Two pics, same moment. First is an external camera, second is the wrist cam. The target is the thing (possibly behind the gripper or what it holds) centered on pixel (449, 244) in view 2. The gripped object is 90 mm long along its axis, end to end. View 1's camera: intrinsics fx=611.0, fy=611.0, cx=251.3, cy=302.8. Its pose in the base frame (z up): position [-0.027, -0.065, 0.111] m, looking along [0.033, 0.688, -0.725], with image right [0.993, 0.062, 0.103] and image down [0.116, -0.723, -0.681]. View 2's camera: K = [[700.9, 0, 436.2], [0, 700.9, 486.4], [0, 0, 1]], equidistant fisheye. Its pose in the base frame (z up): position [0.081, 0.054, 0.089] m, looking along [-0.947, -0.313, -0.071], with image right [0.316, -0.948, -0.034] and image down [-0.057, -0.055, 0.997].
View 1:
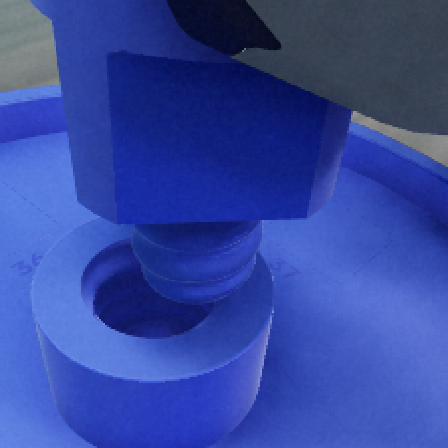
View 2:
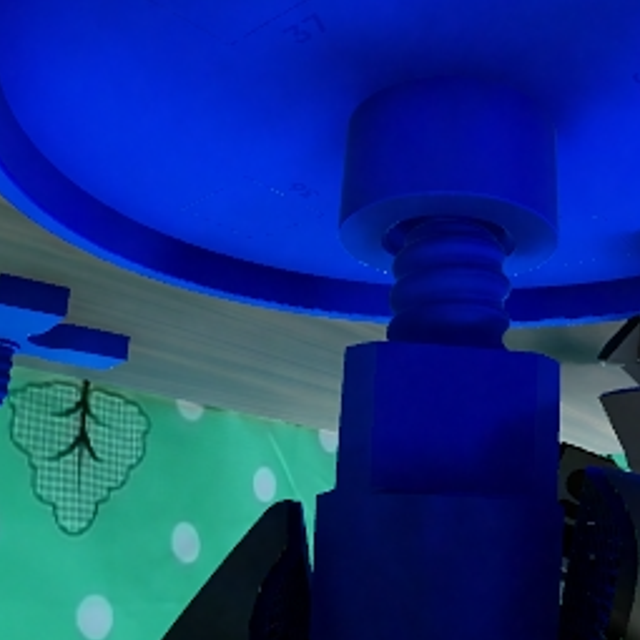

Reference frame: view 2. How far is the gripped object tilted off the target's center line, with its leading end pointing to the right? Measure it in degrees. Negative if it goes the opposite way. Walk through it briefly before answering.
Leading end at (452, 237)
50 mm back along its center line: (439, 505)
If it were straight, that would be at (443, 505)
The difference has a component of 4.2 px to the left
At about 5.75 px/mm, that's 4.2 / 5.75 = 0.7 mm
Its back end leans asin(0.7 / 50) = 1° that way, so its leading end points to the right
Answer: 1
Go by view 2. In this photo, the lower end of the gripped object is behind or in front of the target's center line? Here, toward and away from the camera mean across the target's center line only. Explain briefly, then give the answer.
View 2: leading end at (452, 237), target at (449, 244)
View 1: leading end at (193, 274), target at (154, 283)
Let g be the gap along the axis, d the offset away from view 2's camera, and s the offset to the right in view 2
s ≈ 0.5 mm
In view 2 it looks -1.3 mm out along the axis: 0.91 g + 0.41 d = -1.3
In view 1 it looks 6.9 mm across the axis (right is positive): -0.99 d + 0.15 s = 6.9
Solving: g = 1.7 mm, d = -6.9 mm
Answer: In front
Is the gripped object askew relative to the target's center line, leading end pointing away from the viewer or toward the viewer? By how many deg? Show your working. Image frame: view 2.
If it were straight, the gripped object would be seen about 66° from end-on
It's seen about 66° from end-on
Its back end leans 66 - 66 = 0°
Answer: 0°
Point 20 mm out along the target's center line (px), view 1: (152, 193)
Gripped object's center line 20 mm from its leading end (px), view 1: (196, 182)
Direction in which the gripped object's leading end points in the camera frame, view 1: [-0.09, 0.69, 0.72]
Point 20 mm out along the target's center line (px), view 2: (446, 340)
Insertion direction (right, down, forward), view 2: [0.03, -1.00, 0.07]
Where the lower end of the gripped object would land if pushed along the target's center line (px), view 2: (452, 229)
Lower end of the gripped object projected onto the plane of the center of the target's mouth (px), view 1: (192, 280)
